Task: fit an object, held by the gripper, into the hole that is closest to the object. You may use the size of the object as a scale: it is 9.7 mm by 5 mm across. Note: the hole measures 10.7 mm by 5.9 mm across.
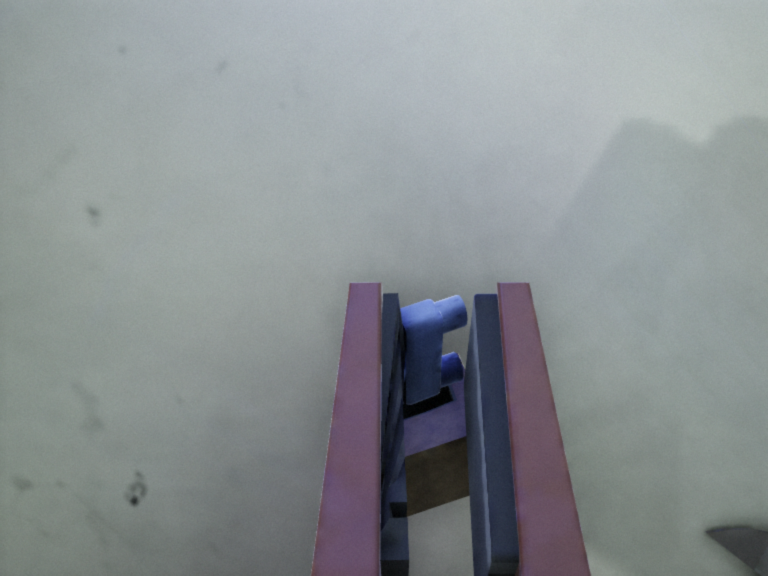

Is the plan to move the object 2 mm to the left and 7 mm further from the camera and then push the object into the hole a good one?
No. Swing the object's back end 11° to the left and 6° further from the camera, pivoting on its leading end. Twist it 10° clockwise, as seen from its back end. Then make that move, and guide it straight in.
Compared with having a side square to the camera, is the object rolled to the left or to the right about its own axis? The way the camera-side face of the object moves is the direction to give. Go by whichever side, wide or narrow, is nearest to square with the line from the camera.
Right
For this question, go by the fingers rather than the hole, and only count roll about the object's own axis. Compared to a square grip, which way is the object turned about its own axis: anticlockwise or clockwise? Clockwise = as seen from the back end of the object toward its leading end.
Anticlockwise
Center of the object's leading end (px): (429, 388)
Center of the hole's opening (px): (420, 399)
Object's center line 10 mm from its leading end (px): (430, 346)
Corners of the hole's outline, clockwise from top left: (386, 397), (445, 377), (455, 401), (394, 422)
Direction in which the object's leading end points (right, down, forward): [0.02, 0.70, 0.71]
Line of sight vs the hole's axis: 42°
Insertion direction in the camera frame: [0.23, 0.72, 0.65]
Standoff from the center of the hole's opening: 9 mm
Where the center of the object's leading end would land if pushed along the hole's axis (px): (440, 425)
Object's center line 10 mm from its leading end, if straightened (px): (416, 344)
